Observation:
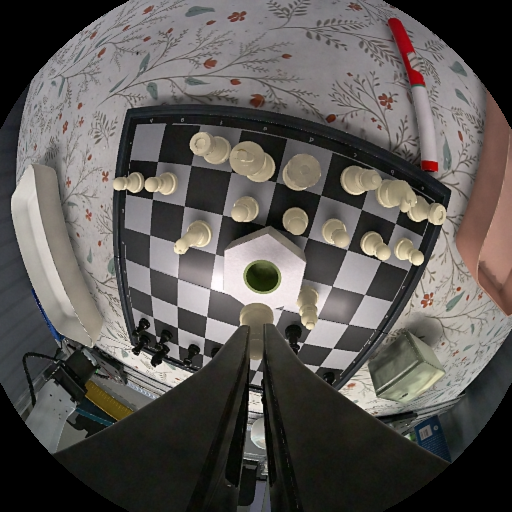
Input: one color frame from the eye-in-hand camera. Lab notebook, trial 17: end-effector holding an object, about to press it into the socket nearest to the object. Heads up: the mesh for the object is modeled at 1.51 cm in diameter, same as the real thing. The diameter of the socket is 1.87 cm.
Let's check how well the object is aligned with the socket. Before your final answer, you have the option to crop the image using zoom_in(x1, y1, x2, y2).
zoom_in(200, 250, 340, 390)
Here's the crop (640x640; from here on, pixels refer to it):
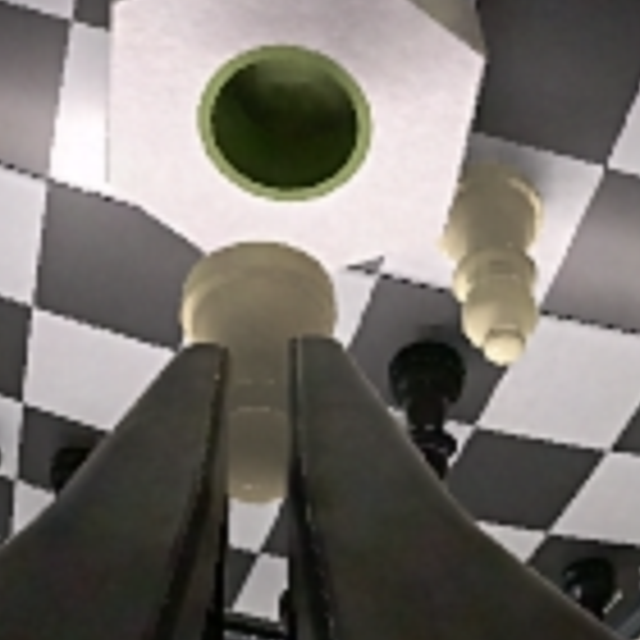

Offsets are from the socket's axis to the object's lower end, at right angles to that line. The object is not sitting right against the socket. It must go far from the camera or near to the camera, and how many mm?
Near to the camera, by 3.8 mm.

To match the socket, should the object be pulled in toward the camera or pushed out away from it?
Pulled in

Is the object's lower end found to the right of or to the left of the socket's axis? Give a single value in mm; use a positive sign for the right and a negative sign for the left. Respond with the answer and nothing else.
1.8

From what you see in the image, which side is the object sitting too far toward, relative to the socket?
The right

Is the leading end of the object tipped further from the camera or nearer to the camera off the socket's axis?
nearer

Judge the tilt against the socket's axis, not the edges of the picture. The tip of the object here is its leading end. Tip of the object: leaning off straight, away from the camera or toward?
Toward

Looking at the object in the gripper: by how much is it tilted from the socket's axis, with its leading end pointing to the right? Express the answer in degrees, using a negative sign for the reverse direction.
-9

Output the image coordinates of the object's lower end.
(259, 295)

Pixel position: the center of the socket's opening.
(284, 126)

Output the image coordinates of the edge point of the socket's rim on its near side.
(300, 60)

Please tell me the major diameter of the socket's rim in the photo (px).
149

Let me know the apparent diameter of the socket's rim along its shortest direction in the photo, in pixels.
131

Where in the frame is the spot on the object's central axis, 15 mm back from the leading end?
(257, 412)

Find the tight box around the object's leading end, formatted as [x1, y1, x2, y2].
[183, 238, 334, 345]

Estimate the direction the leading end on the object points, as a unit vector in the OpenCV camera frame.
[0.01, -0.46, 0.89]

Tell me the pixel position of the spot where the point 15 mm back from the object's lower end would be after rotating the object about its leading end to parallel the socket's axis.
(234, 399)

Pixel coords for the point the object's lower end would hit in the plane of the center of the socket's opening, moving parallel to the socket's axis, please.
(292, 155)
